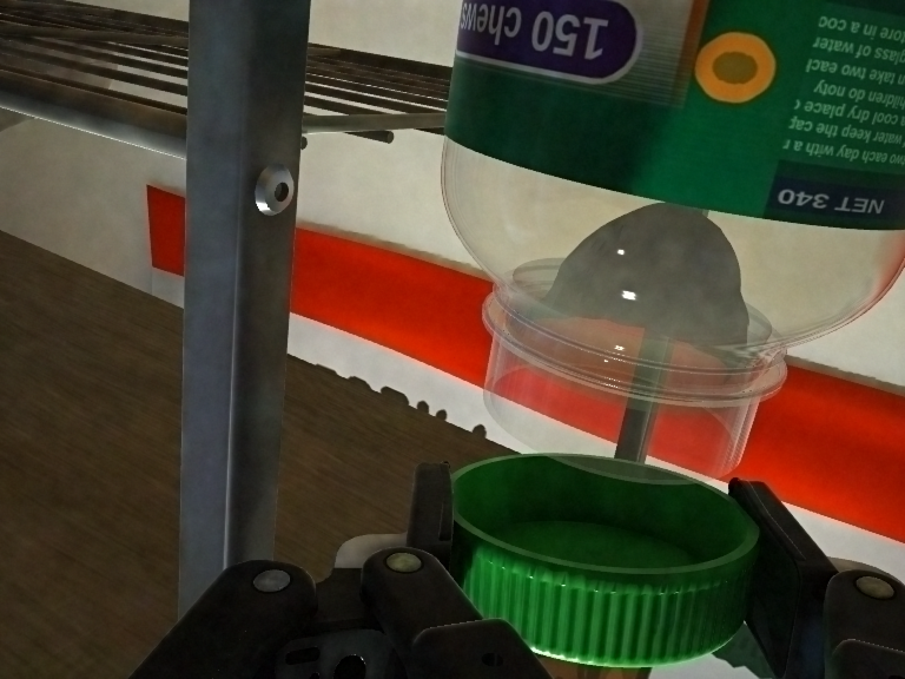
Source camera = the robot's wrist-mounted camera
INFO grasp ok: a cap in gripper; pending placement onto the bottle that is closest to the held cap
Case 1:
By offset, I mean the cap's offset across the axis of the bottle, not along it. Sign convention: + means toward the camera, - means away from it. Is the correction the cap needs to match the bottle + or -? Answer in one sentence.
The correction is -.
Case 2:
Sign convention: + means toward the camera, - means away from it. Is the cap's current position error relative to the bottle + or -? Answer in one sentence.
The error is +.
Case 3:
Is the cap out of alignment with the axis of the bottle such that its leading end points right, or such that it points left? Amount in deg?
8 deg left
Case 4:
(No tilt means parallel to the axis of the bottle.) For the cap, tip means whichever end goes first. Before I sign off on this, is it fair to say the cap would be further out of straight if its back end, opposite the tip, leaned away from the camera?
No
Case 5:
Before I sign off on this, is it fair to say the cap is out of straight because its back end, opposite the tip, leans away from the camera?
No
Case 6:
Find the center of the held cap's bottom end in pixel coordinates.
x=594, y=502
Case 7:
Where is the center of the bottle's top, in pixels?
x=609, y=415
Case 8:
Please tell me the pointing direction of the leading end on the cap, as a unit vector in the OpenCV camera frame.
[0.06, -0.98, -0.18]
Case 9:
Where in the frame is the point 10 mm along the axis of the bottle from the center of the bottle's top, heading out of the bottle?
x=599, y=460
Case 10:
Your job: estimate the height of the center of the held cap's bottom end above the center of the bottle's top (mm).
13.9
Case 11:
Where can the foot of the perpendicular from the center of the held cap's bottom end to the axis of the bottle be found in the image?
x=595, y=477
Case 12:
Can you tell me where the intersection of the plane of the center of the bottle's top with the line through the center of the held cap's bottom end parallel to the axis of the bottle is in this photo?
x=610, y=437
